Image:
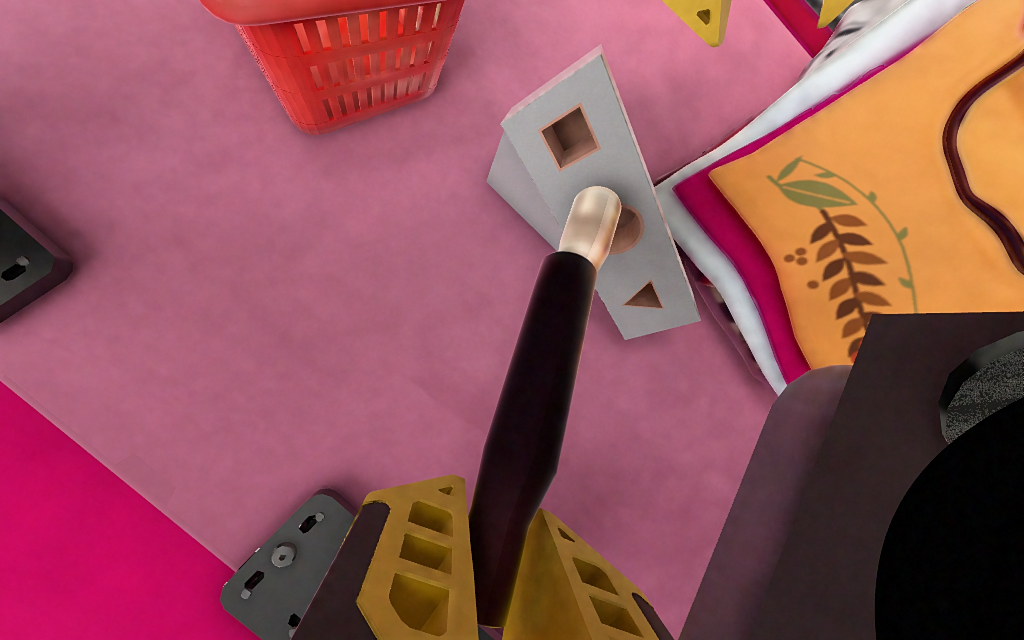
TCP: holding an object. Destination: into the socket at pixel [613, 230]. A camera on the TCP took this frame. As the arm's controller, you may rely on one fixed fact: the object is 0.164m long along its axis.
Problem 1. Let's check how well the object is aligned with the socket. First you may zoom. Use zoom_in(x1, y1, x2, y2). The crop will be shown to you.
zoom_in(440, 50, 760, 370)
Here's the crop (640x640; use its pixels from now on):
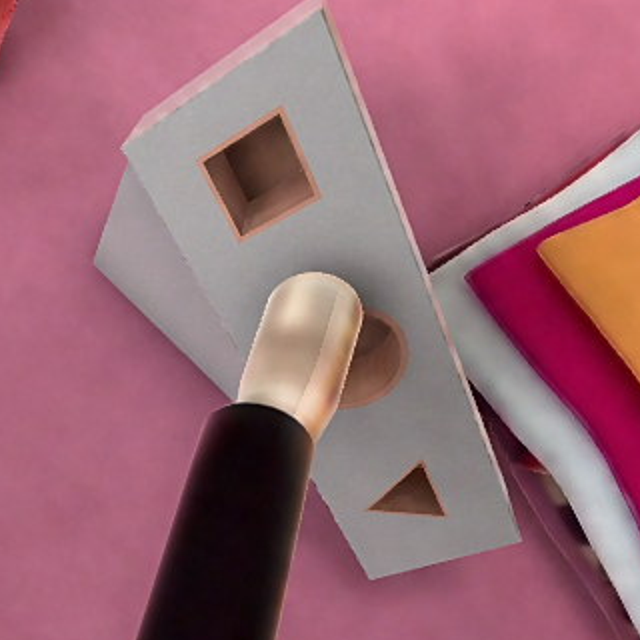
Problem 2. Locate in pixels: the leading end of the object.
(314, 310)
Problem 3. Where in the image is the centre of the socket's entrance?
(346, 361)
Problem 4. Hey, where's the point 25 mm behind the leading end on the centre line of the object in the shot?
(296, 380)
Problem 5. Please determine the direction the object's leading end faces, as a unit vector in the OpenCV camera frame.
[0.29, -0.81, 0.51]
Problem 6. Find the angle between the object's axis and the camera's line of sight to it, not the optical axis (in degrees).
38°
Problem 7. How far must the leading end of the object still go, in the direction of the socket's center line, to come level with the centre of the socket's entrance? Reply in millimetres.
13 mm
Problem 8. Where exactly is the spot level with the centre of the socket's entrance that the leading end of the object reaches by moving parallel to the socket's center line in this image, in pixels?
(314, 287)
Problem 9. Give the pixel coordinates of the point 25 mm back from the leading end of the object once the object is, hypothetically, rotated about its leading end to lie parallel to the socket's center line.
(313, 361)
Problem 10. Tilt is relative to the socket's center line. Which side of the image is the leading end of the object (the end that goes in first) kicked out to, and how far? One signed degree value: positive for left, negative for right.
-9°
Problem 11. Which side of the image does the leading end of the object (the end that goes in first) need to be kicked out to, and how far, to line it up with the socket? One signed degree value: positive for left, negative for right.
9°
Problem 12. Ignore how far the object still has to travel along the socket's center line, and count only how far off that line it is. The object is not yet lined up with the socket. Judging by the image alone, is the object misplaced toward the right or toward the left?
Toward the left
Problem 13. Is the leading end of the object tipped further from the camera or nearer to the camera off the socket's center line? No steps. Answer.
Nearer
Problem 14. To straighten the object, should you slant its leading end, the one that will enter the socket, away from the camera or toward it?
away
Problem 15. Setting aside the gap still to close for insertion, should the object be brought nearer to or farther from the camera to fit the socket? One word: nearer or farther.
farther
